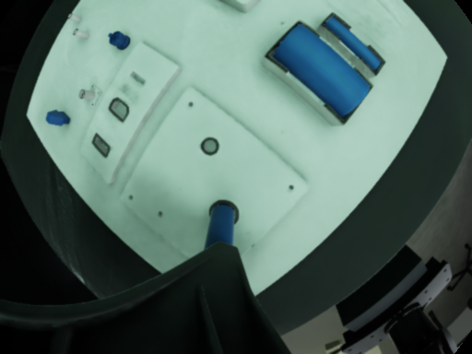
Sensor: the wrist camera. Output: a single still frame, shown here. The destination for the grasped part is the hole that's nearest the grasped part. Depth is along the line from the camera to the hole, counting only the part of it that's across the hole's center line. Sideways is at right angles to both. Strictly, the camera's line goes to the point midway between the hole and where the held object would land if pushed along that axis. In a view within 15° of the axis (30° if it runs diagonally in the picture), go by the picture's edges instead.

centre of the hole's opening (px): (224, 214)
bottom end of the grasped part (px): (222, 213)
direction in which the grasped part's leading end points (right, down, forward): [0.02, -0.46, 0.89]
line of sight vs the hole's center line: 25.7°
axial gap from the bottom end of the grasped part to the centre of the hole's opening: 8.0 mm
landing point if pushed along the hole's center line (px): (224, 208)

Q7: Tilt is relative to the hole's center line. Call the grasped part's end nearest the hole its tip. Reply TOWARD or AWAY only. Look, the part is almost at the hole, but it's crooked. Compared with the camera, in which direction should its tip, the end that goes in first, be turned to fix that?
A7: AWAY

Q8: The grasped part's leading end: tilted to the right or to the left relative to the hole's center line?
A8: left

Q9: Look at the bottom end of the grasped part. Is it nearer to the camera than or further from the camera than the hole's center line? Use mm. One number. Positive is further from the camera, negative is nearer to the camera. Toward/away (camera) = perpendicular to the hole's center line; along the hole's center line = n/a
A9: -3.9
